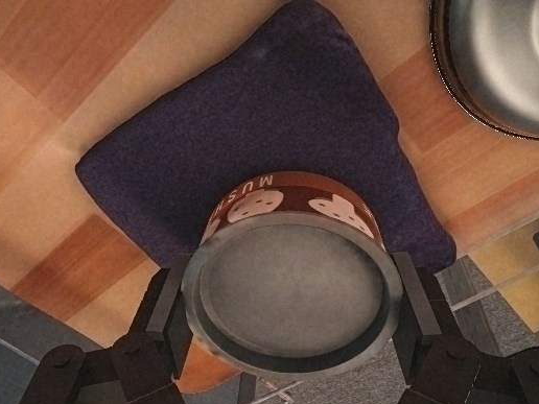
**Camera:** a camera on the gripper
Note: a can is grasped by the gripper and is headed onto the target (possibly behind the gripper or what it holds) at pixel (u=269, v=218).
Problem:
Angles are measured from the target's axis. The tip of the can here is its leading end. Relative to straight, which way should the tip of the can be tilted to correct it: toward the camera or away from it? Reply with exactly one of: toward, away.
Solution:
toward
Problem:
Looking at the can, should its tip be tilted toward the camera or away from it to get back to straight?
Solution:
toward
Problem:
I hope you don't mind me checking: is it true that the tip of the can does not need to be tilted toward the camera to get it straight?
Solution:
No
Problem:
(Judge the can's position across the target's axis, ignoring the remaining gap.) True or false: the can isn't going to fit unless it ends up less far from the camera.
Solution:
True
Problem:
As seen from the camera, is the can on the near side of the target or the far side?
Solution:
far
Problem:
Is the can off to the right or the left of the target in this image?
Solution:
The right
